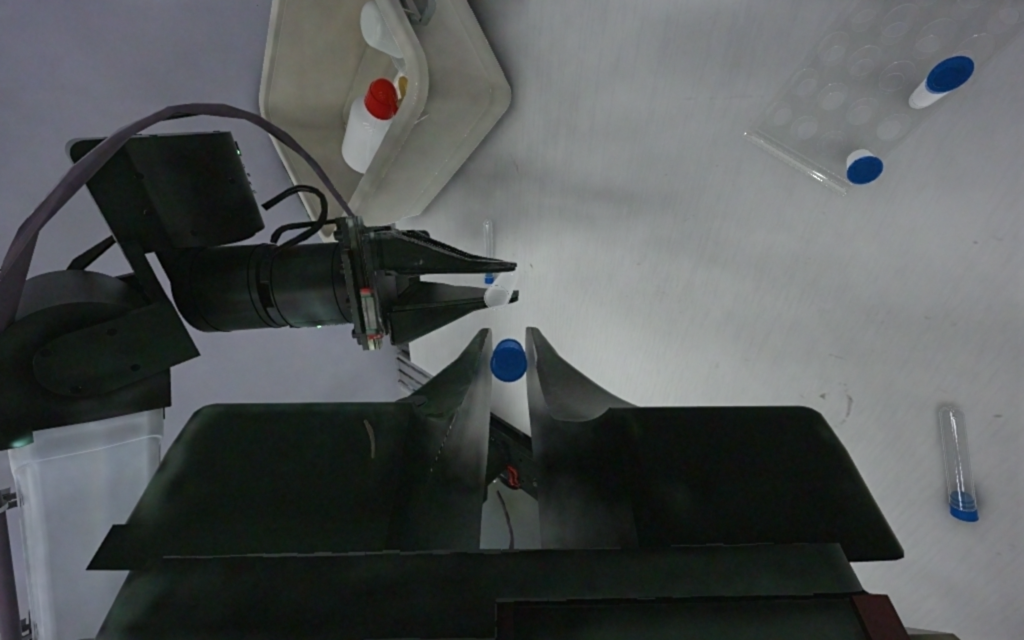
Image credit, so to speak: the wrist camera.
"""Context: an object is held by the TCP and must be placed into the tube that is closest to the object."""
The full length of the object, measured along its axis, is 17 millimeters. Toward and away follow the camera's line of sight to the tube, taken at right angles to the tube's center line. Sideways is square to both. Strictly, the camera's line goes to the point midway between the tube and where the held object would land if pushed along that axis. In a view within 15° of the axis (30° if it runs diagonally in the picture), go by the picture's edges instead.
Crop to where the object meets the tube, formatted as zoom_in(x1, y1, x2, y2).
zoom_in(480, 250, 620, 390)
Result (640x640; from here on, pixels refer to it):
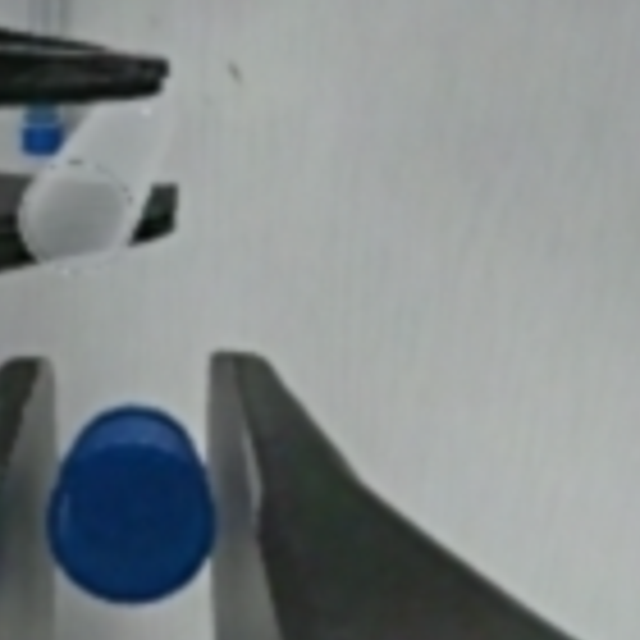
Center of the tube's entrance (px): (76, 219)
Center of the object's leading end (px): (134, 462)
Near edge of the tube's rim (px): (96, 169)
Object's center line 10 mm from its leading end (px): (132, 498)
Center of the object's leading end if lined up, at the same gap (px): (24, 306)
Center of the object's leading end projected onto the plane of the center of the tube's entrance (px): (164, 346)

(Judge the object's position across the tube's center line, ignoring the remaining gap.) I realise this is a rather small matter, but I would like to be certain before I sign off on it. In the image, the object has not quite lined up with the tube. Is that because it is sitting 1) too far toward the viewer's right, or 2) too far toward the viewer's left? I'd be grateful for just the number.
1

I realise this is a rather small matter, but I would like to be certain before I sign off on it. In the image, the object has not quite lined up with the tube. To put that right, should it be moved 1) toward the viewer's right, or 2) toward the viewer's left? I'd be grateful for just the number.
2

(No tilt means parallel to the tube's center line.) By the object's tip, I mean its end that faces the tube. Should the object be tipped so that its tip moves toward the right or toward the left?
Its tip should move toward the right.

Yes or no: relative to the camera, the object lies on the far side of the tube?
Yes

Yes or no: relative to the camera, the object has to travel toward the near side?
Yes

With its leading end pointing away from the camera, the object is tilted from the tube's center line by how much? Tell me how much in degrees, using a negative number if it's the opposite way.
5
